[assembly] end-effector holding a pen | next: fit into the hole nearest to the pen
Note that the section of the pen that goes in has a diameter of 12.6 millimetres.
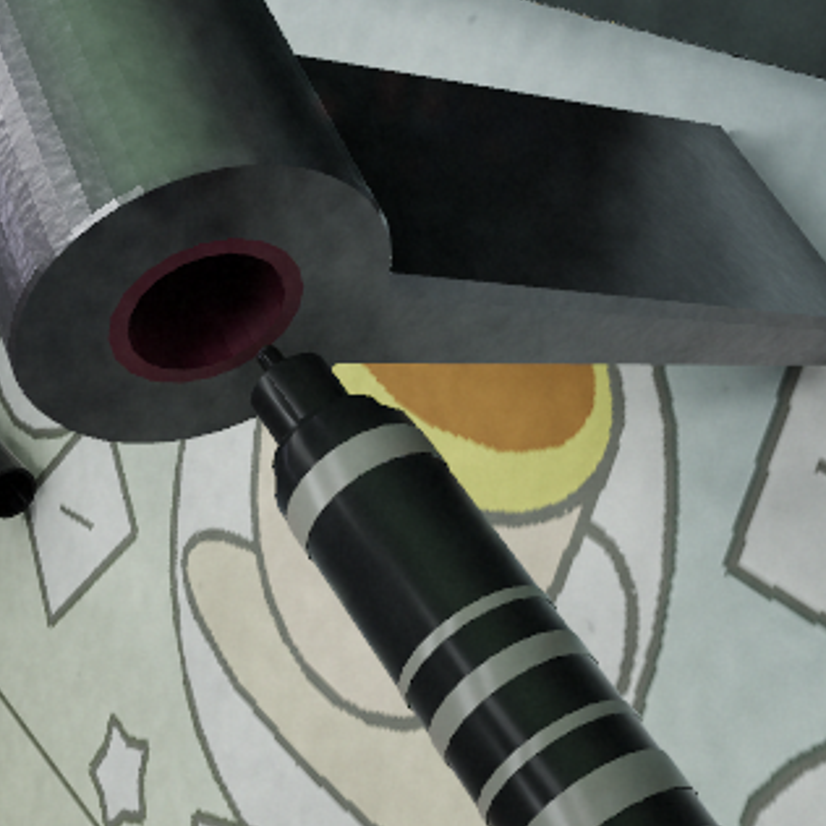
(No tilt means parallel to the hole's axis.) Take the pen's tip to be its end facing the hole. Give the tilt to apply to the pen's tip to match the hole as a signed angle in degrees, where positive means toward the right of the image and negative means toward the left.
+9°
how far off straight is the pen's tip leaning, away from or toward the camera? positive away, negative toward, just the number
-3°
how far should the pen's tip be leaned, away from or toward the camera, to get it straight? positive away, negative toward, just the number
+3°
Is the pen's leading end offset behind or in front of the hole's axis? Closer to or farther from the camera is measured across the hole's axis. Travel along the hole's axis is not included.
Behind
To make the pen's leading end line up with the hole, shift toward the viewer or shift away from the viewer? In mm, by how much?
Toward, 3.8 mm
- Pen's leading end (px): (263, 348)
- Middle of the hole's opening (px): (206, 313)
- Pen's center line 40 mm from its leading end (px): (547, 747)
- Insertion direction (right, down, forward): [-0.31, -0.68, 0.66]
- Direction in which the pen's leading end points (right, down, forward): [-0.46, -0.64, 0.62]
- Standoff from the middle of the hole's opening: 2.7 mm
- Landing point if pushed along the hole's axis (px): (252, 324)
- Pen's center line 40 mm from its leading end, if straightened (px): (462, 781)
